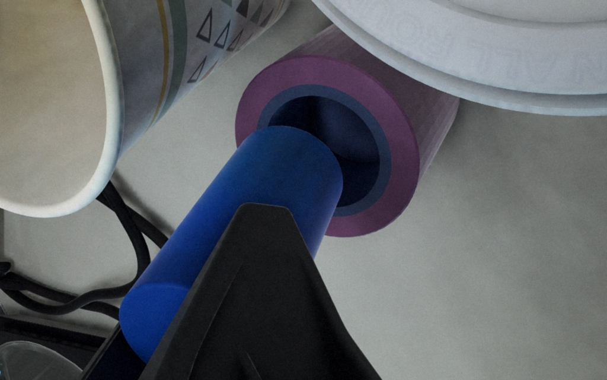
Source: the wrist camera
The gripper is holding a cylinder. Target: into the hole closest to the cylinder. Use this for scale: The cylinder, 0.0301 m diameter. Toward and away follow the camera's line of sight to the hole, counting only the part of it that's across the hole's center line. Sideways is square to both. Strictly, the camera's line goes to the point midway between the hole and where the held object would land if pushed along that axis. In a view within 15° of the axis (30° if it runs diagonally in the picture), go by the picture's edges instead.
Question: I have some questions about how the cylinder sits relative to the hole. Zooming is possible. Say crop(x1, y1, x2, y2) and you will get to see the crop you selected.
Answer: crop(160, 30, 410, 280)
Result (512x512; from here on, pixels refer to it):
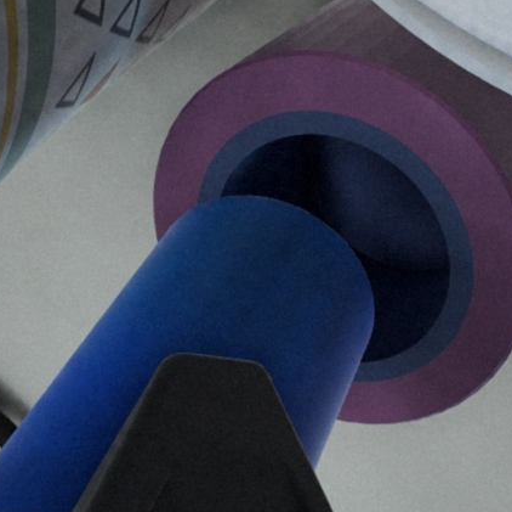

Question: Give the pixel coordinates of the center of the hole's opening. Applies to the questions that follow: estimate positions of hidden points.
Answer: (328, 253)

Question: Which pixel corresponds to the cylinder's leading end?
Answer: (263, 295)

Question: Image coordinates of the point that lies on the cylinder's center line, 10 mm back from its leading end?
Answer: (239, 338)

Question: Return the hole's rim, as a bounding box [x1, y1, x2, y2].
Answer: [216, 135, 449, 362]

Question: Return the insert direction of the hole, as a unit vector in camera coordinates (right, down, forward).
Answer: [0.42, -0.47, 0.78]

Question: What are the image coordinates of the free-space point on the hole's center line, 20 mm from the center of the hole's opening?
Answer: (267, 319)

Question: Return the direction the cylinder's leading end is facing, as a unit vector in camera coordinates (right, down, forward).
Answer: [0.27, -0.55, 0.79]

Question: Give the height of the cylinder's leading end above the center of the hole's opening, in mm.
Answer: 17.2 mm

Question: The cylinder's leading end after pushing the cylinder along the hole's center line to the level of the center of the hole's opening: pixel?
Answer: (315, 241)

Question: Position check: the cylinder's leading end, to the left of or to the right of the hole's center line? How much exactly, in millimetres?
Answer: left, 2.5 mm

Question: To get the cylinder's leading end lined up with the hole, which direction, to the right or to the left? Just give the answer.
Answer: right

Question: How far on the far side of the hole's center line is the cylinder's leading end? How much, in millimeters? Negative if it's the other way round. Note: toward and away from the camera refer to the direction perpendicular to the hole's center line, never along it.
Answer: -0.1

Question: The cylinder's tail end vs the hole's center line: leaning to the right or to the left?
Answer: right

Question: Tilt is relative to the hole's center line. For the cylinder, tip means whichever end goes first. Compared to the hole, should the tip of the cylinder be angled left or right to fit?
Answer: Right.
